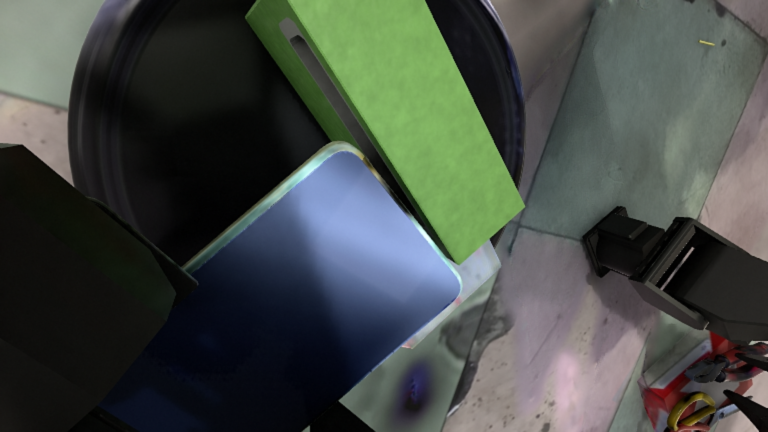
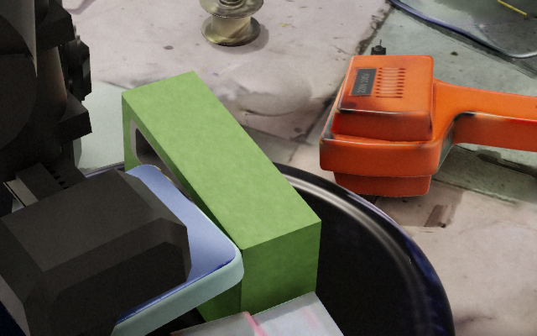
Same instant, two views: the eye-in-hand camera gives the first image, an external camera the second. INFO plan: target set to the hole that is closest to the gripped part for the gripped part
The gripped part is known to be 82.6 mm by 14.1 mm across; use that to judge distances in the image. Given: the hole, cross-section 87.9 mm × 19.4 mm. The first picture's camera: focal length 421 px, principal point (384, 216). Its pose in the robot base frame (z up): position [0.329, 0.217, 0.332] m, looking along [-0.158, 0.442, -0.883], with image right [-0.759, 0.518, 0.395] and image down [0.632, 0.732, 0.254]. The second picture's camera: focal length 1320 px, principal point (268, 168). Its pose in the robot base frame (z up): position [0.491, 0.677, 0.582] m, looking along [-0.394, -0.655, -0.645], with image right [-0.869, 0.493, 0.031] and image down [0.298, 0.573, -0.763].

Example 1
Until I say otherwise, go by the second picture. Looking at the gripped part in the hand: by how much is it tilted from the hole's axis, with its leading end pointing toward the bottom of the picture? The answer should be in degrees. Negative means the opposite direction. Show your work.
Leading end at (199, 215)
50 mm back along its center line: (100, 267)
If it were straight, that would be at (95, 252)
The difference has a component of 16.6 px toward the bottom of the picture
At about 2.35 px/mm, that's 16.6 / 2.35 = 7.1 mm
Its back end leans asin(7.1 / 50) = 8° that way, so its leading end points toward the top of the picture
Answer: -8
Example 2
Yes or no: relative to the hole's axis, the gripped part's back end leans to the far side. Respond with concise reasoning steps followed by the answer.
Leading end at (199, 215)
50 mm back along its center line: (100, 267)
If it were straight, that would be at (95, 252)
The difference has a component of 1.1 px to the far side
At about 0.61 px/mm, that's 1.1 / 0.61 = 1.8 mm
Its back end leans asin(1.8 / 50) = 2° that way, so its leading end points to the near side
Answer: Yes
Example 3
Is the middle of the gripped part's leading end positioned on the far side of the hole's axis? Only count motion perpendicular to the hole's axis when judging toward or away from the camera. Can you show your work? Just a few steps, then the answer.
The second picture: leading end at (199, 215), hole at (176, 194)
The first picture: leading end at (410, 214), hole at (362, 141)
Let g be the gap along the axis, d the offset away from the second picture's camera, and s the offset downward in the second picture
s ≈ 12.2 mm
In the second picture it looks -6.8 mm out along the axis: 0.95 g + 0.33 d = -6.8
In the first picture it looks 33.6 mm across the axis (down is positive): -0.88 d + 0.47 s = 33.6
Solving: g = 3.8 mm, d = -31.7 mm
Answer: No
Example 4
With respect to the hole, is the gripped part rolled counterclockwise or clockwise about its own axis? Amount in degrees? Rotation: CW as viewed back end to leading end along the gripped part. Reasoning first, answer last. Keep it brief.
Across its leading end, its midline runs from (157, 172) to (245, 262)
Matched to the hole, that would run from (156, 168) to (246, 266)
So it's rolled about 4° counterclockwise
Answer: 4 degrees counterclockwise
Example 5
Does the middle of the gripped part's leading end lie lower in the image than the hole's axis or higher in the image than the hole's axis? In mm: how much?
12.2 mm lower
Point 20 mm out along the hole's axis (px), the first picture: (322, 172)
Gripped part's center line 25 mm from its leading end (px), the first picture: (361, 256)
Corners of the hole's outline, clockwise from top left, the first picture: (288, 39), (300, 33), (427, 229), (406, 216)
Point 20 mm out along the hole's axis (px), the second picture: (137, 208)
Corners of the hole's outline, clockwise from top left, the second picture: (135, 125), (221, 238), (220, 269), (136, 156)
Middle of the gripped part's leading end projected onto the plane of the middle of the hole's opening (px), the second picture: (207, 212)
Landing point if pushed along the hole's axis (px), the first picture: (417, 208)
